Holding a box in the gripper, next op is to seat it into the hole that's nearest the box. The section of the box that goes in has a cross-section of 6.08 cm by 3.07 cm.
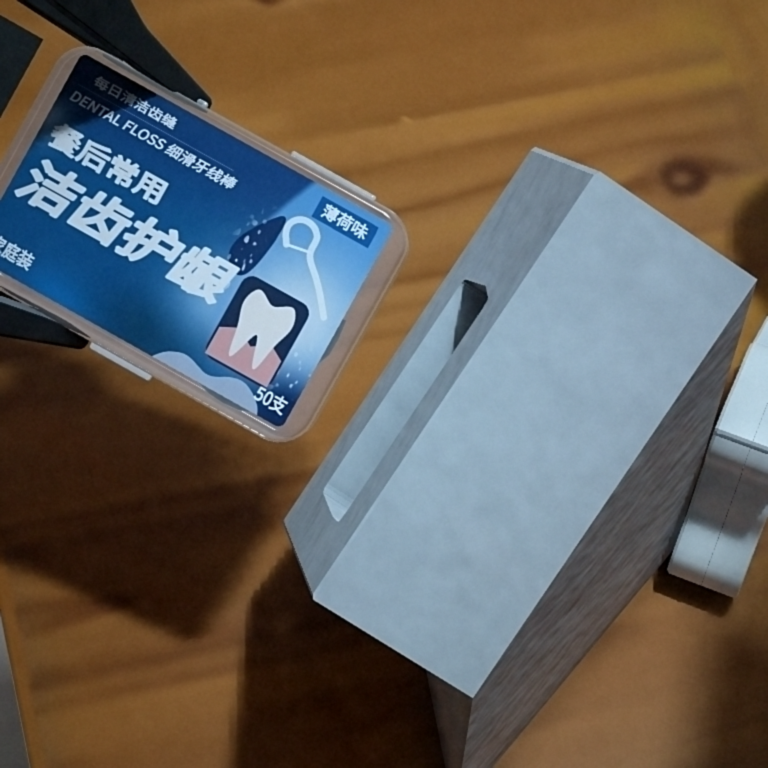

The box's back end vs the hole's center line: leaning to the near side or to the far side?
Far side

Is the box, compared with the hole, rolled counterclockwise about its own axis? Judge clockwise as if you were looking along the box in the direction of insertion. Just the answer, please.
Yes

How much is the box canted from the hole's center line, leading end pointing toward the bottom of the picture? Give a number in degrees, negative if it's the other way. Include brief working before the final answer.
Leading end at (360, 340)
50 mm back along its center line: (171, 237)
If it were straight, that would be at (178, 222)
The difference has a component of 16.1 px toward the bottom of the picture
At about 4.38 px/mm, that's 16.1 / 4.38 = 3.7 mm
Its back end leans asin(3.7 / 50) = 4° that way, so its leading end points toward the top of the picture
Answer: -4

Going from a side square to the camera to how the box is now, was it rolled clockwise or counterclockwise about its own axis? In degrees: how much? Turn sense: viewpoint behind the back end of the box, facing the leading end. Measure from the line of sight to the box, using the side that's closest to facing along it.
1 degree clockwise

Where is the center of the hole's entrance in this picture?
(404, 395)

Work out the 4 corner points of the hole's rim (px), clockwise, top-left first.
(467, 273), (493, 292), (337, 525), (321, 492)

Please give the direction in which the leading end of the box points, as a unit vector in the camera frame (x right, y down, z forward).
[0.88, 0.48, -0.04]

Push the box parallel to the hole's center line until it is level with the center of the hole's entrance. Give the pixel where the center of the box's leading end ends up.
(415, 376)
